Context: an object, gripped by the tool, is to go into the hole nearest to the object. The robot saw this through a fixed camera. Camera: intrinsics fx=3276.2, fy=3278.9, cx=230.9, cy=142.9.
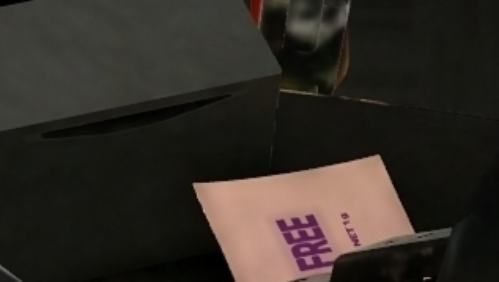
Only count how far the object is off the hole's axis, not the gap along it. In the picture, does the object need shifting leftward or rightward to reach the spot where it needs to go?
It needs shifting leftward.
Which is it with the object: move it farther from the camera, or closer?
Move it closer to the camera, 15.9 mm.
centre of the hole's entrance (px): (136, 120)
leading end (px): (285, 171)
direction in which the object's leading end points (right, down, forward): [-0.29, -0.69, 0.66]
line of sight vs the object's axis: 49.7°
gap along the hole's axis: 13.6 mm
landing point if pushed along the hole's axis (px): (258, 121)
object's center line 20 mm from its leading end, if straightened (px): (327, 247)
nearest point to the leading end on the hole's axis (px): (162, 171)
